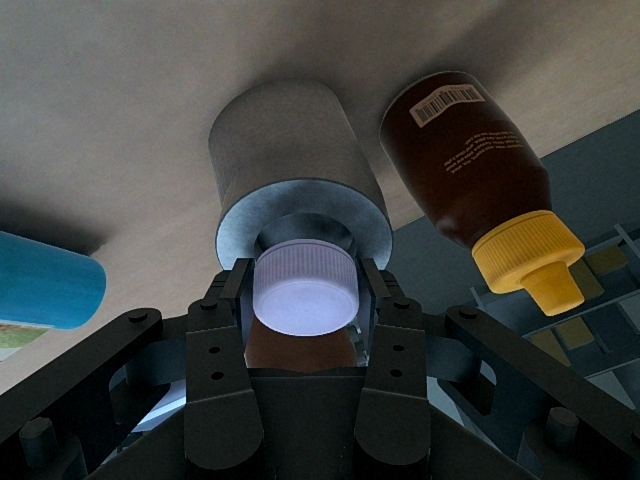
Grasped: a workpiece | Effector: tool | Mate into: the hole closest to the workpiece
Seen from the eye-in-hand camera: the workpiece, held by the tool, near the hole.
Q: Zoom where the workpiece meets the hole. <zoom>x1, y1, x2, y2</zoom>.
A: <zoom>230, 180, 400, 350</zoom>
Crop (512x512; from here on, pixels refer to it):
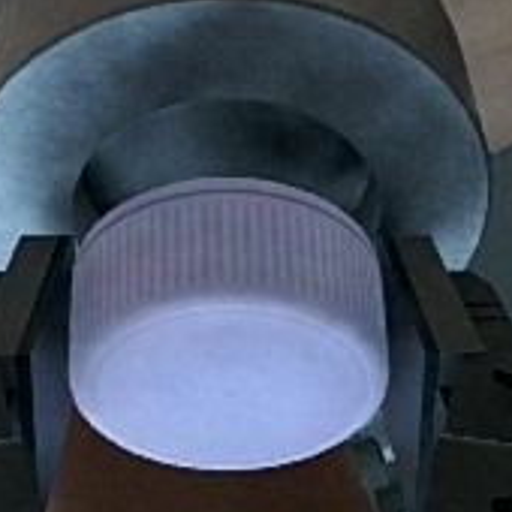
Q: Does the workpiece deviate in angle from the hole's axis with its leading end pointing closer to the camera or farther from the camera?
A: closer
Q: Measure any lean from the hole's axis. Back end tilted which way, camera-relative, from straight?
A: Away from the camera.
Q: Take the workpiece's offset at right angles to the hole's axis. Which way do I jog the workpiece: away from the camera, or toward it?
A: toward
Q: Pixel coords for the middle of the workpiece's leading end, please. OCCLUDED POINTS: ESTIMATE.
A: (226, 276)
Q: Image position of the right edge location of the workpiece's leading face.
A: (377, 274)
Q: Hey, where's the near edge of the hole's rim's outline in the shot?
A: (224, 97)
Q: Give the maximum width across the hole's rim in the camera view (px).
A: 310 px
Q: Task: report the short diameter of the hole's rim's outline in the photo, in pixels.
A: 222 px
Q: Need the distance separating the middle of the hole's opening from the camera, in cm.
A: 16.2 cm
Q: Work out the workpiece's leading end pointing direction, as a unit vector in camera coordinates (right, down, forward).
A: [-0.03, -0.73, 0.69]
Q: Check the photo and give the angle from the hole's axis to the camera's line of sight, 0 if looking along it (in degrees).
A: 44.2°
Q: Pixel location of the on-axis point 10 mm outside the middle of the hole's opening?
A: (227, 272)
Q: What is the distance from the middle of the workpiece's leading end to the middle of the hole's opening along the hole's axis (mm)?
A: 6 mm
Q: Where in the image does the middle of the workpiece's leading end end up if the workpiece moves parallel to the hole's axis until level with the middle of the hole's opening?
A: (226, 243)
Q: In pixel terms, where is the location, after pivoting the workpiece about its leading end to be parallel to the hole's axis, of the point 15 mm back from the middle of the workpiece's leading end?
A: (228, 362)
